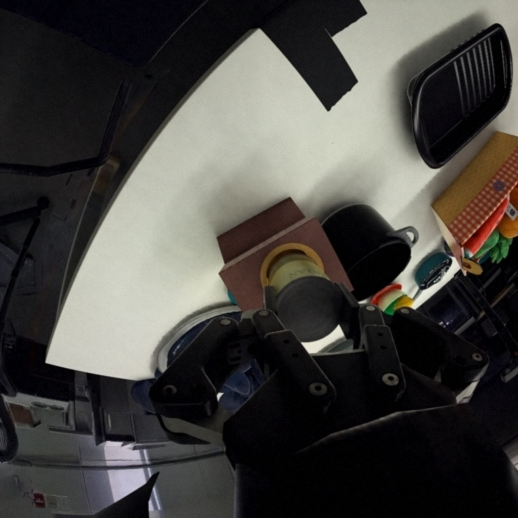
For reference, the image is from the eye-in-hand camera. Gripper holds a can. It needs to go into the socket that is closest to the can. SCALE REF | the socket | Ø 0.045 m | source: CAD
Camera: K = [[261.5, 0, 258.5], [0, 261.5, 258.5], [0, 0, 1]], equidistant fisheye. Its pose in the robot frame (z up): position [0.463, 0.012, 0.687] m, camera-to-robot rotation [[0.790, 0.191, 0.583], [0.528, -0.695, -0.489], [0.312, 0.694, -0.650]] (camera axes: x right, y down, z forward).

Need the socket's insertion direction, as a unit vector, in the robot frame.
[0.54, -0.39, -0.75]

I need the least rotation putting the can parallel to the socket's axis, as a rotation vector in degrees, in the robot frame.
[-4, -3, -2]

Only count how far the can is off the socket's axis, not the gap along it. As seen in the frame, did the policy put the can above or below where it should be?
Below

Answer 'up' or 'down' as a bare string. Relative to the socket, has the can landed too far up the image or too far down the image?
down

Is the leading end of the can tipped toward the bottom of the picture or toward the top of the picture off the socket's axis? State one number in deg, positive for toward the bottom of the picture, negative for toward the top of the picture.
-5
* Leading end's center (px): x=295, y=279
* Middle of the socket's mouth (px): x=292, y=275
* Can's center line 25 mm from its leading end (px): x=300, y=290
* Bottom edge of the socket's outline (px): x=292, y=300
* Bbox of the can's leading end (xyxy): [268, 253, 321, 304]
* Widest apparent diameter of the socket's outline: 53 px
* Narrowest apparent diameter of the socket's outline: 51 px
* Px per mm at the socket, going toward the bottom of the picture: 1.2
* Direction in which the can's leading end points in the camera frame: [-0.01, -0.23, 0.97]
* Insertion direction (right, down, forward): [-0.01, -0.14, 0.99]
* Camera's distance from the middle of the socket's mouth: 22.2 cm
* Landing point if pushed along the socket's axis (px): x=293, y=277
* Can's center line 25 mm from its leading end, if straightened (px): x=300, y=287
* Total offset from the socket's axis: 0.18 cm
